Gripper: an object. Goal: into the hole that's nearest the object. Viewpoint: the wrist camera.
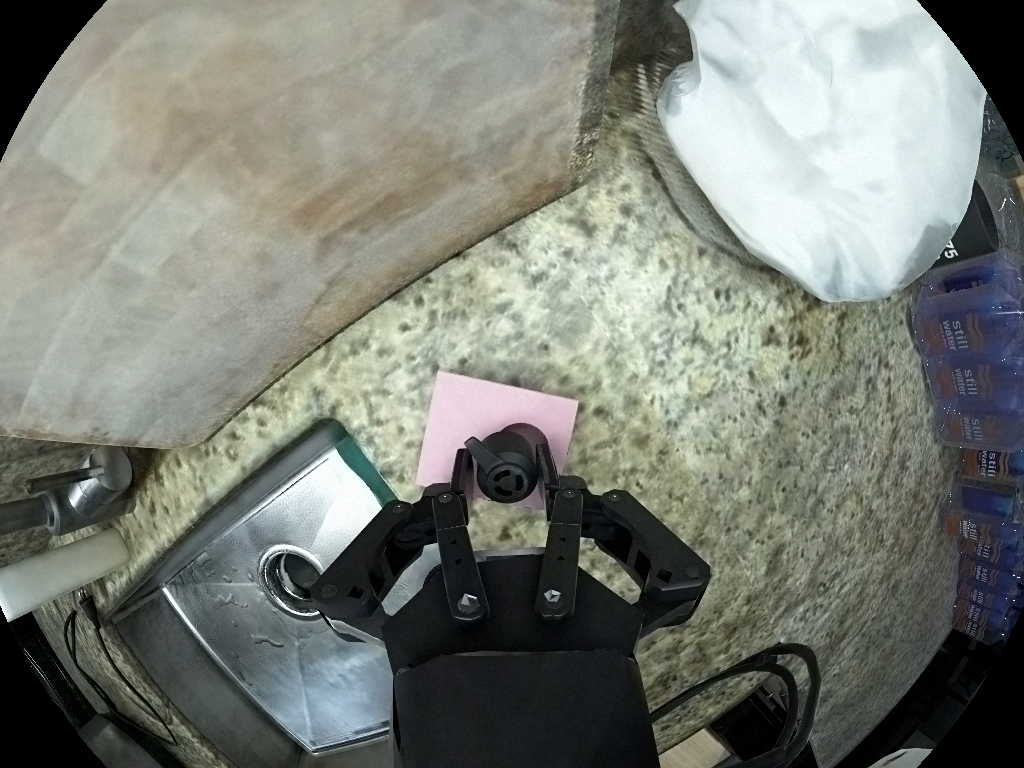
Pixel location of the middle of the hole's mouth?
[521, 450]
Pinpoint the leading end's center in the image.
[505, 456]
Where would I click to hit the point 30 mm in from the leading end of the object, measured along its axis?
[508, 482]
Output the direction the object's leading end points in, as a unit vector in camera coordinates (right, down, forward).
[-0.08, -0.25, 0.97]
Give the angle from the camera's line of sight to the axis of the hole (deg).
10.3°
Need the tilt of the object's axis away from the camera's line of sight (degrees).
25.2°
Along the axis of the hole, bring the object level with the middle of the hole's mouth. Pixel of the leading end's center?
[504, 454]
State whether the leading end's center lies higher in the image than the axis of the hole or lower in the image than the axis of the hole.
Lower
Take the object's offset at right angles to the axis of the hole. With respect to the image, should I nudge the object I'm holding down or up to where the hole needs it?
up
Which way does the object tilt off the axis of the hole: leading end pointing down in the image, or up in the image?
Up
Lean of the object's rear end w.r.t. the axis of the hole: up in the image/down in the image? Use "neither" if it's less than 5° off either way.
Down
